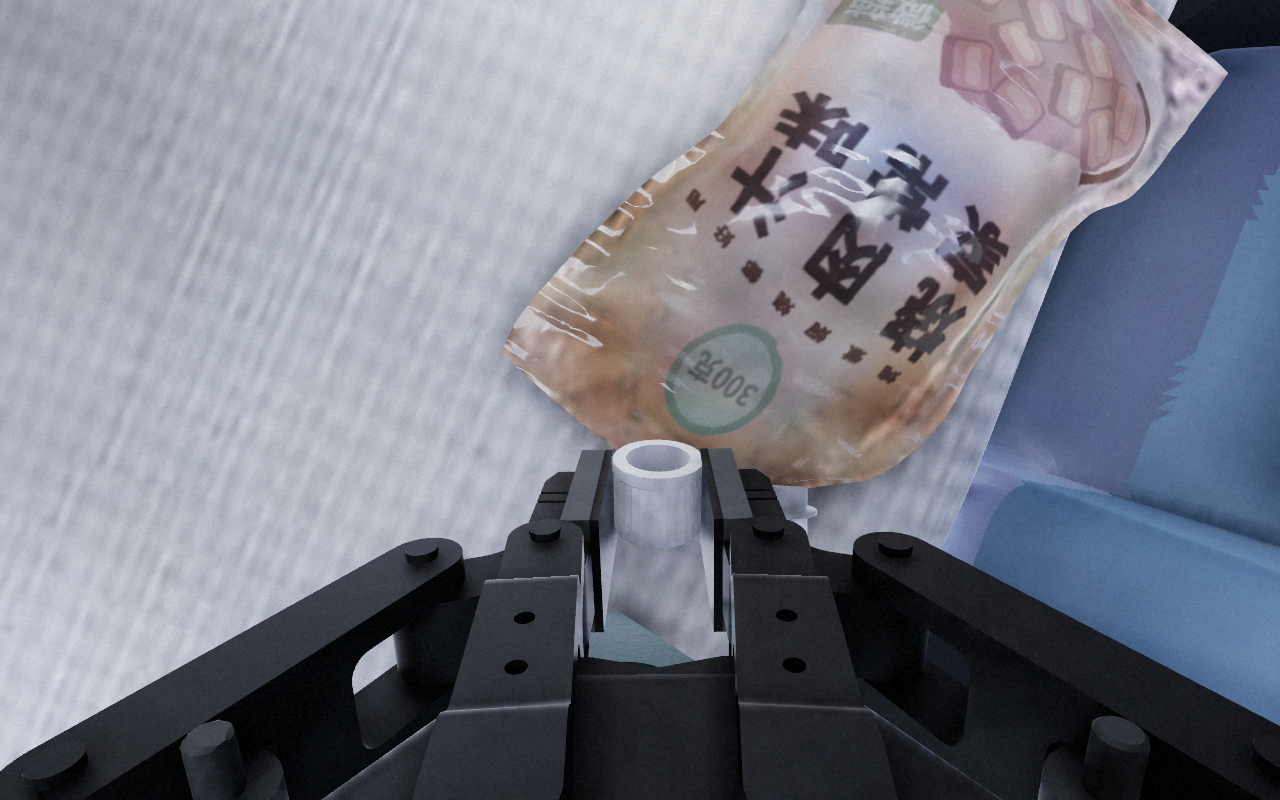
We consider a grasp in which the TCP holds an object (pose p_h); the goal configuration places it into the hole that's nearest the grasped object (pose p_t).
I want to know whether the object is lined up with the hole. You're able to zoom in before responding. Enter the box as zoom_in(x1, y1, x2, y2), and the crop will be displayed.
zoom_in(500, 430, 840, 770)
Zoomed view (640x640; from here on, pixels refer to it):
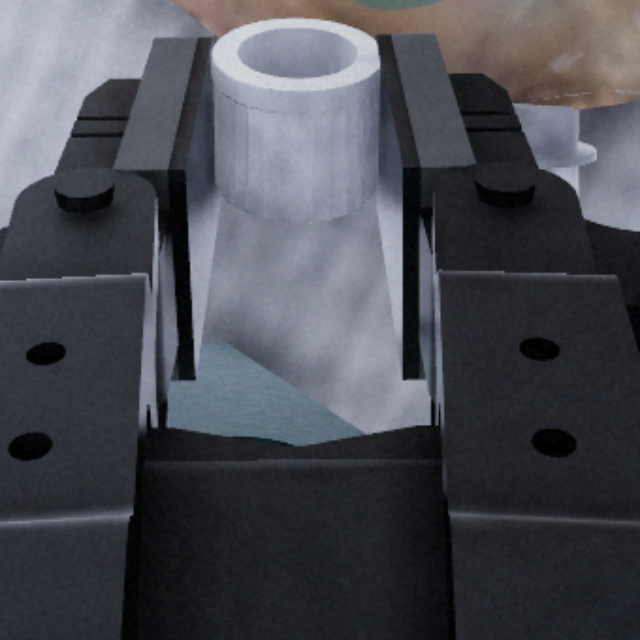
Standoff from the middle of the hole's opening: 33.3 mm
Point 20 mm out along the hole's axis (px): (235, 295)
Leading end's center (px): (296, 182)
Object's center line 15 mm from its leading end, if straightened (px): (296, 52)
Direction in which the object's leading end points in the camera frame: [0.00, 0.94, 0.35]
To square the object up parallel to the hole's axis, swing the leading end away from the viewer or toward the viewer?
Toward
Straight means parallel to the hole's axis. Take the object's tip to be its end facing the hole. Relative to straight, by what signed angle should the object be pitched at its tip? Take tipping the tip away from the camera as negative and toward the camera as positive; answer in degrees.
+20°
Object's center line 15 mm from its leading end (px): (297, 64)
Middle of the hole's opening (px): (234, 468)
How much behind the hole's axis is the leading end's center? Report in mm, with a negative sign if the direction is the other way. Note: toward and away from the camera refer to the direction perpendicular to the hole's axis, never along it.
-0.4
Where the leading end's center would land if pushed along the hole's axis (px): (294, 469)
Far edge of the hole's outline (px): (236, 436)
